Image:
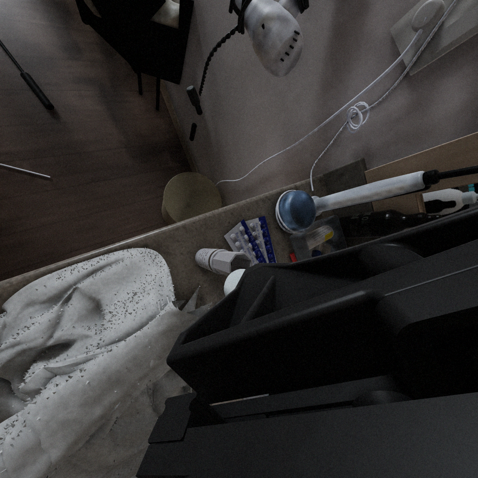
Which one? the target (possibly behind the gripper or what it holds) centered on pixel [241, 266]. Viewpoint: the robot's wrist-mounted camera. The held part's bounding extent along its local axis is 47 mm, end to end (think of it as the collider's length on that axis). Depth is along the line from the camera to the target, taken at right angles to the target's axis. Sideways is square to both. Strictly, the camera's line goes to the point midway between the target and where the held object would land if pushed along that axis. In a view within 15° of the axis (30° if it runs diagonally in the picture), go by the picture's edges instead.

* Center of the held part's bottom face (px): (239, 286)
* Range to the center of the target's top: 14.9 cm
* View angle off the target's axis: 29 deg
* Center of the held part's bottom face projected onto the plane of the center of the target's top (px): (237, 285)
